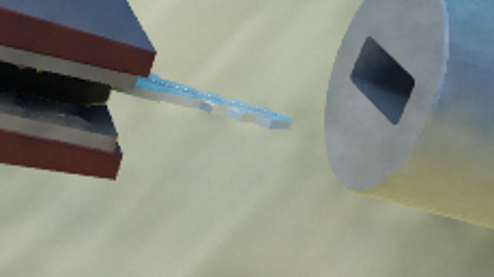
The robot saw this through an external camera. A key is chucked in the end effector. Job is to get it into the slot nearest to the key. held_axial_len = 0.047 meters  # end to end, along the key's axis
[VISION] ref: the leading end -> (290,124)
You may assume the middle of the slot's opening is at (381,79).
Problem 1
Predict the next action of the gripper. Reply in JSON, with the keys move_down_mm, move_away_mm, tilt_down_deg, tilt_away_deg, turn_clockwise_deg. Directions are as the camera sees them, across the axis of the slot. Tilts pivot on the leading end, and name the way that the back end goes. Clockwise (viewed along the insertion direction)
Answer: {"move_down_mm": -8.9, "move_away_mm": -5.1, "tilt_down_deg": 0, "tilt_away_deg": -15, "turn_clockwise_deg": 0}

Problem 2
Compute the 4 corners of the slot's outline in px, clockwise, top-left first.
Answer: (367,33), (416,80), (396,128), (348,78)

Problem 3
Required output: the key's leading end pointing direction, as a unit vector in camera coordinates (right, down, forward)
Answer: [0.95, 0.25, 0.17]

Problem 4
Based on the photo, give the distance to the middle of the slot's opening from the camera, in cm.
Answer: 30.5 cm

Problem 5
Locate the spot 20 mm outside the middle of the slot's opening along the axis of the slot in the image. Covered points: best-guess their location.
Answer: (248,41)

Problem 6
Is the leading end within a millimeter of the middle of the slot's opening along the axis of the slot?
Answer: no

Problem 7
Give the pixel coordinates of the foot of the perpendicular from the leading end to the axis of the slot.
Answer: (324,63)

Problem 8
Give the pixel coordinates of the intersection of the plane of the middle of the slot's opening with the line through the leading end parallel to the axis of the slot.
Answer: (346,139)
